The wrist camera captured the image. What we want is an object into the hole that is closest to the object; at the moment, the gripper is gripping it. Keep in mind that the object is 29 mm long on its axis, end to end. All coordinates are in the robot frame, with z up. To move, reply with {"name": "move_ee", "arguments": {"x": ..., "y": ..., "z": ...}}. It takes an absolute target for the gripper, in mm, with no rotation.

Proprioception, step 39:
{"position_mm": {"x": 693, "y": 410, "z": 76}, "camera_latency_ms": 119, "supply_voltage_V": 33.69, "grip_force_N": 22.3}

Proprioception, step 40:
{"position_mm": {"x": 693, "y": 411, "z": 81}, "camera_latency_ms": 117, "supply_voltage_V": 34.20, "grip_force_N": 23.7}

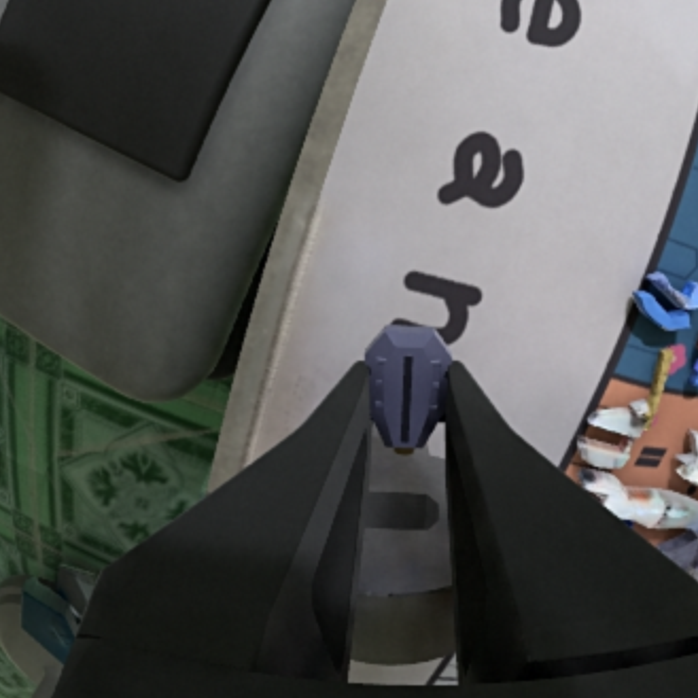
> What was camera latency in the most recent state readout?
117 ms
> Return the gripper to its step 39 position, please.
{"name": "move_ee", "arguments": {"x": 693, "y": 410, "z": 76}}
